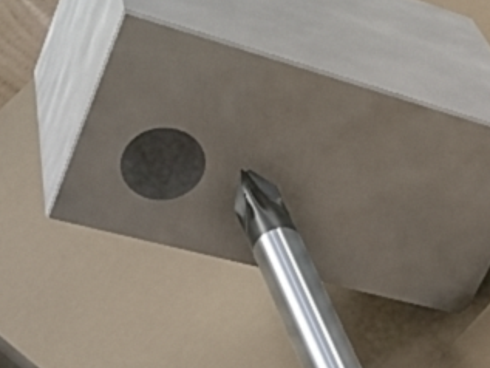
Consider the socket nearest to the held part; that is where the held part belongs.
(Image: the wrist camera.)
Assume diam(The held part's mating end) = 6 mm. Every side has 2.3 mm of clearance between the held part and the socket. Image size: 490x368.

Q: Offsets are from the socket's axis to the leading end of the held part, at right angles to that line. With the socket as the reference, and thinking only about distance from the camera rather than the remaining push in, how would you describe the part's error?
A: Further from the camera than the target
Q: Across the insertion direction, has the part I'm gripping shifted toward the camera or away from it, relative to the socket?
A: It has shifted away from the camera.
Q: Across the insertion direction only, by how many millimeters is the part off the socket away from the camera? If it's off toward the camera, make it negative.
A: +2.5 mm
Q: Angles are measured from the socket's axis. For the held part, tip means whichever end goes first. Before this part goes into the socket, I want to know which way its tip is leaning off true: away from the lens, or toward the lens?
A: Toward the lens
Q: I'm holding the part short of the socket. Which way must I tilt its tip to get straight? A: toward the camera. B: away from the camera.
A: B
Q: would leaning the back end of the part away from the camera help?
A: no
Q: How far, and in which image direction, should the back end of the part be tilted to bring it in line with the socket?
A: 5° to the left
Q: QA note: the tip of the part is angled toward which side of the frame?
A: Left
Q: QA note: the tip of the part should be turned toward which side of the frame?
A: Right
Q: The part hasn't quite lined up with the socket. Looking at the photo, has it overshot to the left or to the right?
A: It has overshot to the right.
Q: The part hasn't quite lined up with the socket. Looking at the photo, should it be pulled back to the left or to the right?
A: It should be pulled back to the left.
